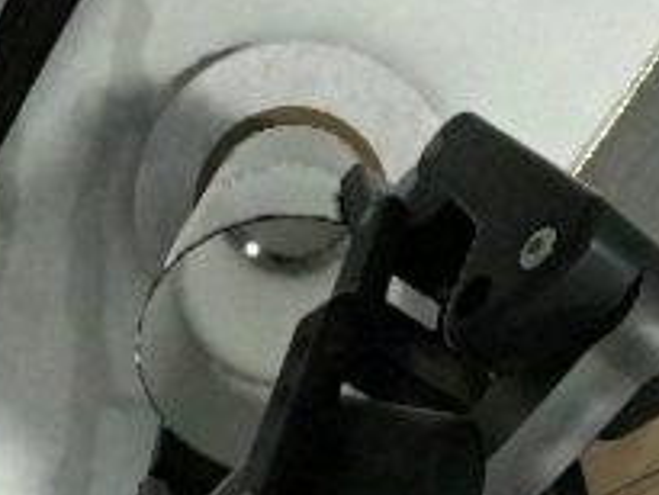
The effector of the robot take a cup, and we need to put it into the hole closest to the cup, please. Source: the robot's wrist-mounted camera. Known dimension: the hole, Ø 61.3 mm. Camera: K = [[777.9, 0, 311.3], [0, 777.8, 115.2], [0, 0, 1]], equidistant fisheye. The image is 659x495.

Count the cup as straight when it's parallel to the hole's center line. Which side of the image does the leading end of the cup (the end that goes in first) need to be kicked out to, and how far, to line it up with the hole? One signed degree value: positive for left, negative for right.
-14°
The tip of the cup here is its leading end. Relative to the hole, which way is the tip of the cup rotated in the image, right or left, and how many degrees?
Left, 14 degrees
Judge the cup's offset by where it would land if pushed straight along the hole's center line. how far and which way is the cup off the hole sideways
4.7 mm right
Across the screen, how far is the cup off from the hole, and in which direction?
4.7 mm to the right
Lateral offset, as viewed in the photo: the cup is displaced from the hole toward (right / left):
Right
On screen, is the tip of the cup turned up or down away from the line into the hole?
up
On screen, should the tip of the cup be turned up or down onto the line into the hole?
down
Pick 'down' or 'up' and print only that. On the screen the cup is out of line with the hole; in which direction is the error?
up
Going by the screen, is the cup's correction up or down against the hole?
The correction is down on the screen.
